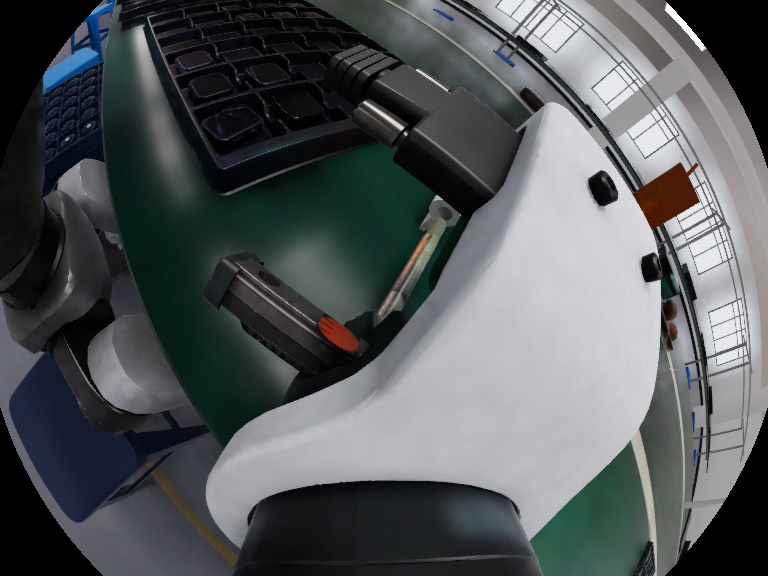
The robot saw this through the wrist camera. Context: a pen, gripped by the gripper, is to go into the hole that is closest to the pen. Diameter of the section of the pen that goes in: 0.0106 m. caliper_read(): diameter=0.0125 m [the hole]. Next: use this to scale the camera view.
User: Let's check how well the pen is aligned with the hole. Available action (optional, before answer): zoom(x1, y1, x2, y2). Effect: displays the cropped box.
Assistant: zoom(380, 180, 480, 280)
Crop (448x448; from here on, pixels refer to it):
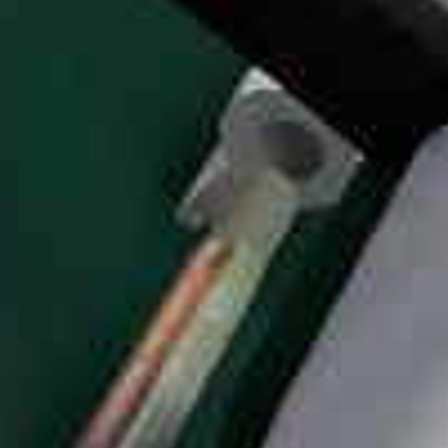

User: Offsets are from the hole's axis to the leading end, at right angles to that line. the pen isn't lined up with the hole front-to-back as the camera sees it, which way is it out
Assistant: forward, toward the camera

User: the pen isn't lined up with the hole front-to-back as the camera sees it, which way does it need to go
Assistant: back, away from the camera

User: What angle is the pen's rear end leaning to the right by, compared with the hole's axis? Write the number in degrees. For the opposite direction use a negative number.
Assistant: -1

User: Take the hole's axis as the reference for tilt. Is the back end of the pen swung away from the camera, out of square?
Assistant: Yes

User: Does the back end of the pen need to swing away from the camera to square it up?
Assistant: No

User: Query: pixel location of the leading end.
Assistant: [271, 188]

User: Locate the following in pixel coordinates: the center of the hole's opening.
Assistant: [288, 150]

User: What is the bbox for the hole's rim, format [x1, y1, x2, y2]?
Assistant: [253, 119, 324, 180]

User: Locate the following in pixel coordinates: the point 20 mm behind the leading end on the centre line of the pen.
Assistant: [220, 276]

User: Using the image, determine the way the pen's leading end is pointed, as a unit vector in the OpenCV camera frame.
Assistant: [0.48, -0.77, 0.43]

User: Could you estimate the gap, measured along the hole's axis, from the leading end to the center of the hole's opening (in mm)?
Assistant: 18.4

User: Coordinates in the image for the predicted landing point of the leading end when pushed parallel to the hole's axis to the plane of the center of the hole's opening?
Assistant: [307, 123]

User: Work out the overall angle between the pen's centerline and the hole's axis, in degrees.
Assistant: 5
